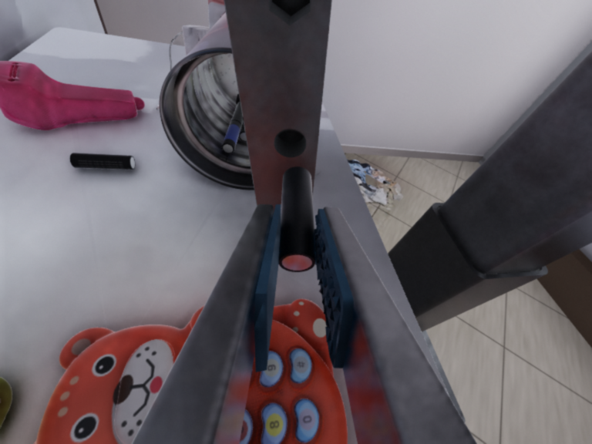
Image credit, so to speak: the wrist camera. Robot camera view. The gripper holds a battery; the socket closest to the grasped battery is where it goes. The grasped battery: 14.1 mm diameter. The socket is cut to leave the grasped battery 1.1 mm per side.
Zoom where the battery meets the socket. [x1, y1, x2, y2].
[200, 80, 370, 250]
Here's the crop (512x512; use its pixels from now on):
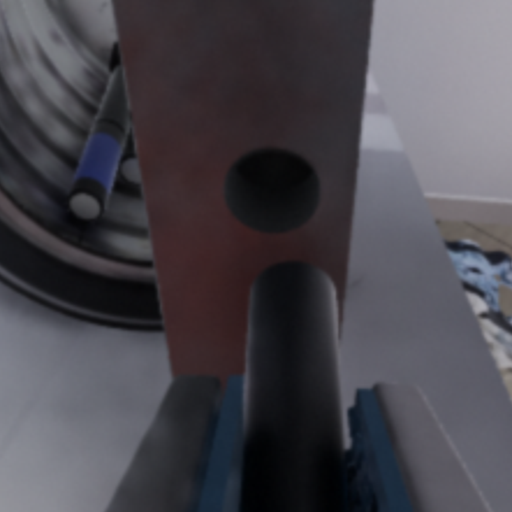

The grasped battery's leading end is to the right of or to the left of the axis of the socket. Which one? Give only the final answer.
right

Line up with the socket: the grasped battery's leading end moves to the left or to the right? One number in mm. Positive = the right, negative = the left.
-4.2

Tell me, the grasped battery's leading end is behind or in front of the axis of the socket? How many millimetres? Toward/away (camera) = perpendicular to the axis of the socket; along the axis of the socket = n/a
behind, 8.9 mm

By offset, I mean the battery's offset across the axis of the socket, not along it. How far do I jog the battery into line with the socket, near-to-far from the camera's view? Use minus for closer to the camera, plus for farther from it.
-8.9 mm

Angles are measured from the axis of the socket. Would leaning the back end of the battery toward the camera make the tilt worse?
Yes

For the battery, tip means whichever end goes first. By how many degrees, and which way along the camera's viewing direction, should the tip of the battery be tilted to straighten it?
2° toward the camera

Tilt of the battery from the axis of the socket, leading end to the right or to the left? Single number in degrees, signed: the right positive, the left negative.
-1

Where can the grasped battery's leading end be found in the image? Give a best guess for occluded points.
(292, 288)

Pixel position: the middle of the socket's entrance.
(272, 192)

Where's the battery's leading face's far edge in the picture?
(291, 319)

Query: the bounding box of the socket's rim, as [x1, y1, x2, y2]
[223, 147, 320, 233]

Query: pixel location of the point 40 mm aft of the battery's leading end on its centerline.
(292, 483)

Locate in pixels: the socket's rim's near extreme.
(273, 147)

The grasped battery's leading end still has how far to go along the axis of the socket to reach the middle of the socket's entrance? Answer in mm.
13.8 mm

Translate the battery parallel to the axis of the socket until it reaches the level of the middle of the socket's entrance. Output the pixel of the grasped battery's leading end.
(294, 237)

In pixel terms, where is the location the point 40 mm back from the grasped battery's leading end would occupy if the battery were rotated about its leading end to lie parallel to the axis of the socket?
(288, 488)

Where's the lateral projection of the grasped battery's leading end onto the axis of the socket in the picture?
(269, 243)
